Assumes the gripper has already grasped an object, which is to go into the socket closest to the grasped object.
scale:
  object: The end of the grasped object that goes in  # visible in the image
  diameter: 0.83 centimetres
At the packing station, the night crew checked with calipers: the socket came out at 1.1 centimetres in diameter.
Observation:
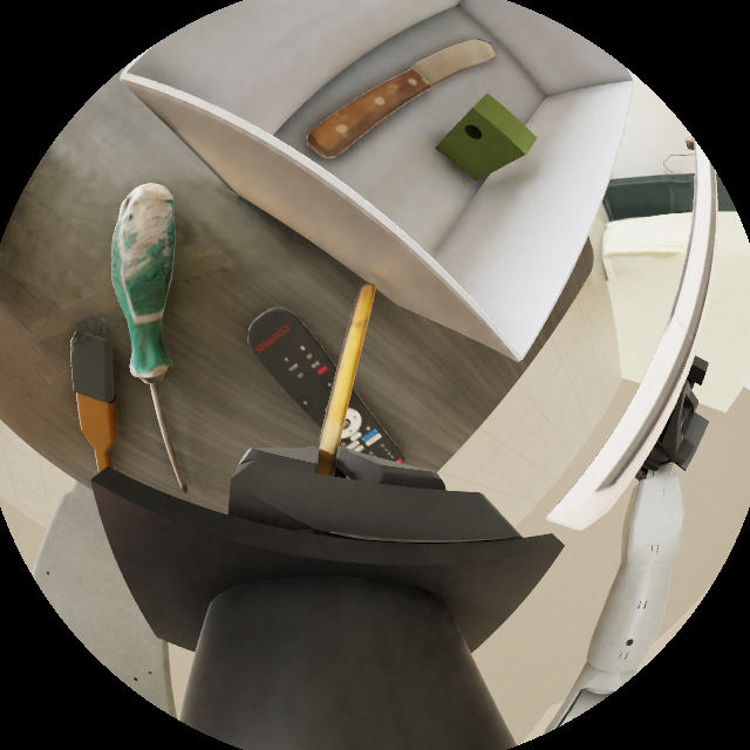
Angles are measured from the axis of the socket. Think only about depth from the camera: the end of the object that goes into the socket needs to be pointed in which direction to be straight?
Toward the camera

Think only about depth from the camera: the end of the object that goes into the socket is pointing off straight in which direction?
Away from the camera

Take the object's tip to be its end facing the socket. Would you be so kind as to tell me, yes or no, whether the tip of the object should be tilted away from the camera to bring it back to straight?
No

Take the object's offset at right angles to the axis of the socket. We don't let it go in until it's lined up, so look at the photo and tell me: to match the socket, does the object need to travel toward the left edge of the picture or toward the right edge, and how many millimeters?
Toward the left edge, 3.7 mm

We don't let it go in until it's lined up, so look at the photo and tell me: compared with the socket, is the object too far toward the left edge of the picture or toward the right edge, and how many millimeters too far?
Toward the right edge, 3.7 mm

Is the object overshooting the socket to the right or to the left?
right

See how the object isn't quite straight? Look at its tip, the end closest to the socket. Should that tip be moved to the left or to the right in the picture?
Right

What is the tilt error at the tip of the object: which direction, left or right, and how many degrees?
Left, 18°
